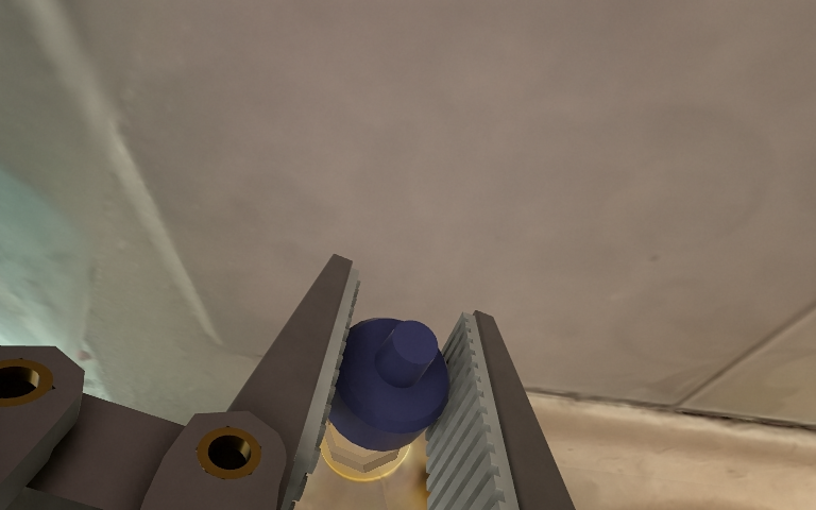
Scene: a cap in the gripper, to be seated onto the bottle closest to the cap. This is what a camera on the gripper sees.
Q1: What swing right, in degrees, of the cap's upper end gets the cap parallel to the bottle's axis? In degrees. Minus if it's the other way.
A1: -17.6
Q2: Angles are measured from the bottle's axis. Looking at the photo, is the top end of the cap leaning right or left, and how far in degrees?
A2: Right, 17.6°
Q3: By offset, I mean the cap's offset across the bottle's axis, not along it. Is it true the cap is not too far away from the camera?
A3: No
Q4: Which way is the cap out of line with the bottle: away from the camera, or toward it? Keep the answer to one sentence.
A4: It is out of line away from the camera.
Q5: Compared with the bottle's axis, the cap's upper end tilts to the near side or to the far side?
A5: far side
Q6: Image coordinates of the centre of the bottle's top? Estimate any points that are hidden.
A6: [365, 417]
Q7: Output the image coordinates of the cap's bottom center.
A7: [378, 391]
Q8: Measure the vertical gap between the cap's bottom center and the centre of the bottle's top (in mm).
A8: 6.4 mm
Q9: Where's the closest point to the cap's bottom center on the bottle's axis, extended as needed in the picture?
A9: [364, 406]
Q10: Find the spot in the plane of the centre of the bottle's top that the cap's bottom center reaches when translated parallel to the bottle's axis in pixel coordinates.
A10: [377, 402]
